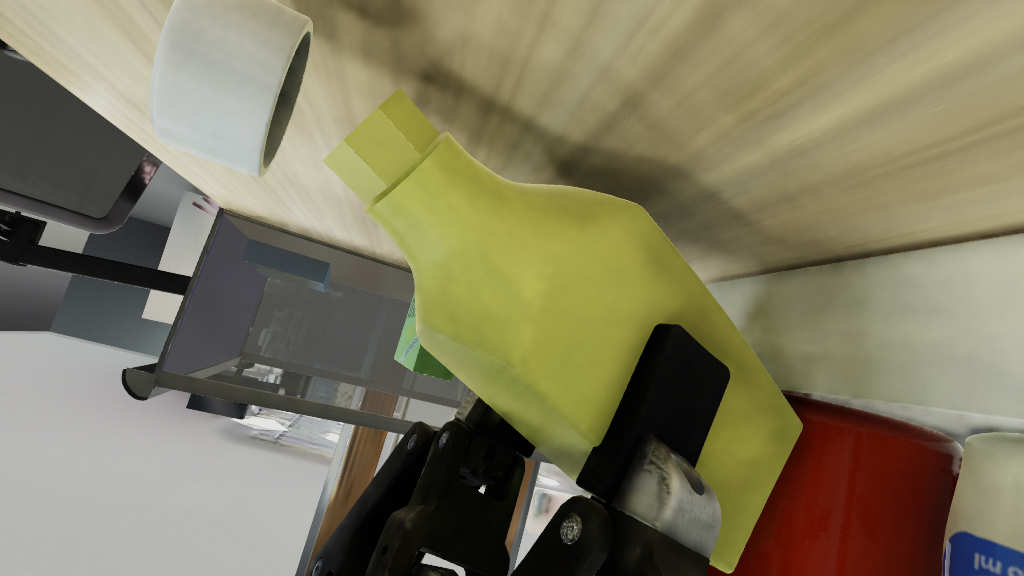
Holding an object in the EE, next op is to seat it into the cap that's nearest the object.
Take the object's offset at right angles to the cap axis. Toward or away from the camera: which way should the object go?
Toward the camera
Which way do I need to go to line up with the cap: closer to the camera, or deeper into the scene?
Closer to the camera.
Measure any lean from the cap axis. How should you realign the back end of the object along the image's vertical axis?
Tilt it up
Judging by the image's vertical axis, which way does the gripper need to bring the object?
Down
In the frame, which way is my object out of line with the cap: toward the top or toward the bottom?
top
